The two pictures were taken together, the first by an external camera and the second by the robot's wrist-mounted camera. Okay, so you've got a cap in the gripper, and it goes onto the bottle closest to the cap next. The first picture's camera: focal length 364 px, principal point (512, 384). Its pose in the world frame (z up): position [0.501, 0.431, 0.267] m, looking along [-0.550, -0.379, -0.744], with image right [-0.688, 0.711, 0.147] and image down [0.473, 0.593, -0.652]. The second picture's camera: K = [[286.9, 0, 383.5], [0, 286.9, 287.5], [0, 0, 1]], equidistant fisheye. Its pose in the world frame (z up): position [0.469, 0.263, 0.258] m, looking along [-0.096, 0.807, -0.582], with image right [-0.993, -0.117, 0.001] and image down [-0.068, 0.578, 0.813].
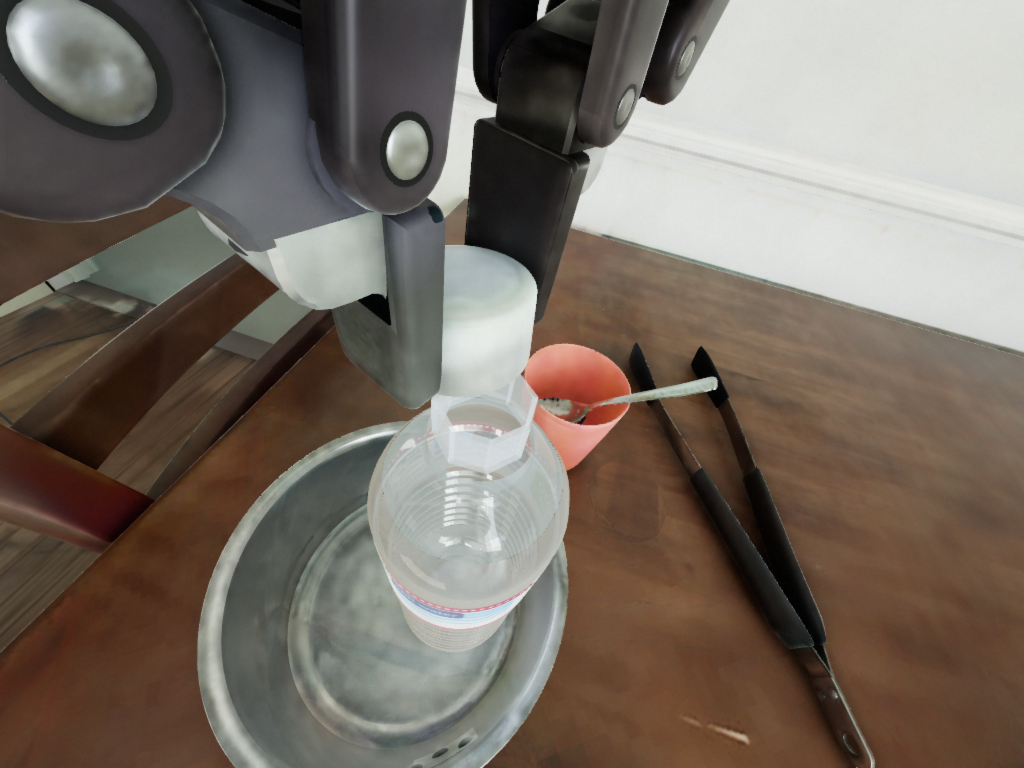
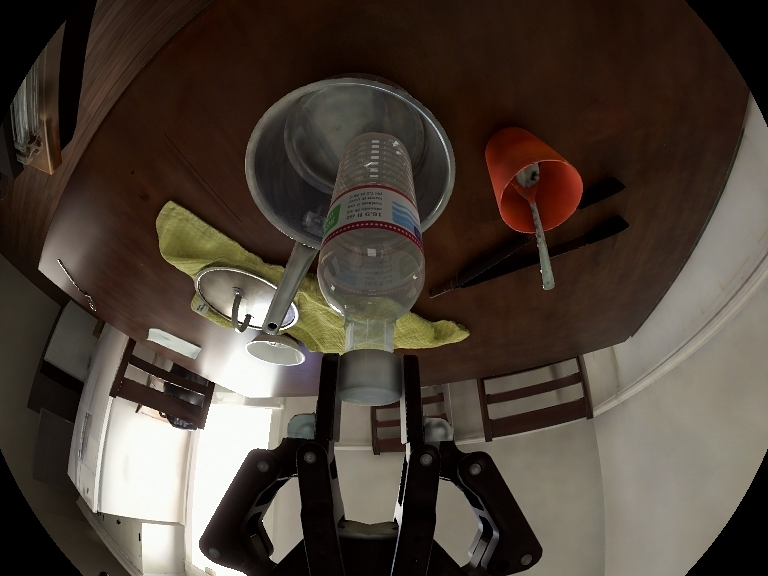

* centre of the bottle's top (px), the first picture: (486, 398)
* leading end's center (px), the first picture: (461, 347)
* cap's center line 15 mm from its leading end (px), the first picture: (460, 286)
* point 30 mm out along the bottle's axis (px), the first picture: (503, 287)
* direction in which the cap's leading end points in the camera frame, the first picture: [-0.09, 0.70, 0.71]
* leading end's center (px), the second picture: (369, 363)
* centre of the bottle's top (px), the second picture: (369, 352)
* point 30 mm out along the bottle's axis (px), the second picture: (367, 410)
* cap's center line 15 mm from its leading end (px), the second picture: (368, 393)
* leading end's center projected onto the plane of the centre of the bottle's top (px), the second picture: (369, 344)
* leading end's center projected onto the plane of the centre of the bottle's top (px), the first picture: (459, 376)
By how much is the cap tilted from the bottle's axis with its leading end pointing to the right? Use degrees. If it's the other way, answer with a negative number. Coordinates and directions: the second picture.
0
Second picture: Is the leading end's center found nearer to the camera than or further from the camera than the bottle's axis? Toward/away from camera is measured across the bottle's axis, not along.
nearer
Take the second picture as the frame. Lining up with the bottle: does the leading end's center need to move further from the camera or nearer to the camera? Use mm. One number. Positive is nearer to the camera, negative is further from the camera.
-9.0
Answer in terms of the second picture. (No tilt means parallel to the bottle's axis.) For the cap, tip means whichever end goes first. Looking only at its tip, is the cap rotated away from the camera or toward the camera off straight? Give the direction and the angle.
Away from the camera, 5°
